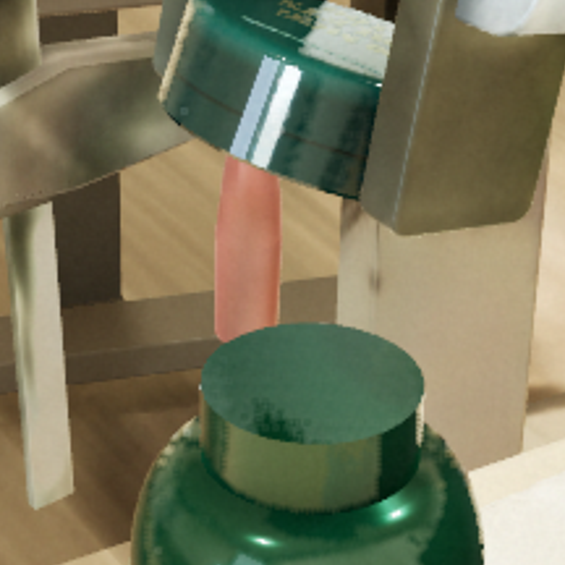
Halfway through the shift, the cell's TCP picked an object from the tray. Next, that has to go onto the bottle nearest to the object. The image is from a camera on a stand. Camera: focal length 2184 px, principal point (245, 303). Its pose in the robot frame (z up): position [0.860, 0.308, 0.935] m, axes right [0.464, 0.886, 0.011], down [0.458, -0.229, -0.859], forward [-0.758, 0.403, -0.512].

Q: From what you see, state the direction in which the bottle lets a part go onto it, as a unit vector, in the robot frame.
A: [0.00, 0.00, -1.00]
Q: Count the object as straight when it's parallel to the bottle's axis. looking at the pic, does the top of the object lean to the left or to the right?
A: right
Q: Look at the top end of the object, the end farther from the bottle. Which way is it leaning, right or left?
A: Right
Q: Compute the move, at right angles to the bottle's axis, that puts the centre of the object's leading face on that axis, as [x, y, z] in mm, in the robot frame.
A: [-6.5, 4.9, 0.0]
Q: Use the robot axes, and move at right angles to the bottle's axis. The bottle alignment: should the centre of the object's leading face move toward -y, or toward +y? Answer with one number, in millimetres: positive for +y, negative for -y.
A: 5
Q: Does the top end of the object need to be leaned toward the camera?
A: Yes
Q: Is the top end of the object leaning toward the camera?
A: No
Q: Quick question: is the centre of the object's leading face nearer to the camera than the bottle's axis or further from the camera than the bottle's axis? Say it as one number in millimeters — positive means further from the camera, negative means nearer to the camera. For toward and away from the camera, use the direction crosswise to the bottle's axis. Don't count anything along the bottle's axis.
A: -8
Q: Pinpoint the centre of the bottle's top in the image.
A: (312, 380)
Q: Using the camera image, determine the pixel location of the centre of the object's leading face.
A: (312, 145)
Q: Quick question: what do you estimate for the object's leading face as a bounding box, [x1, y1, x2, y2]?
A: [157, 84, 465, 211]
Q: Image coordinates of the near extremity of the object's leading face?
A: (320, 192)
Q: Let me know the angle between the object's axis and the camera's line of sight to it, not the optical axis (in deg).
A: 76°
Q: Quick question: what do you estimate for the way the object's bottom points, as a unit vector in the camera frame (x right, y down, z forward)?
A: [-0.30, 0.90, 0.32]
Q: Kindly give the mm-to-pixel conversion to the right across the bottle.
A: 7.4
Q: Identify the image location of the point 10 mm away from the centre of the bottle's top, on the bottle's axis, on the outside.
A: (314, 317)
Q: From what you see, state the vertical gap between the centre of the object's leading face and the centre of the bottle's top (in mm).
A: 40 mm
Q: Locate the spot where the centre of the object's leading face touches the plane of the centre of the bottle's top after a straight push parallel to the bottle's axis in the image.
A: (304, 413)
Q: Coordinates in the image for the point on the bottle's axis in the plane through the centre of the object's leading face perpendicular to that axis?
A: (320, 116)
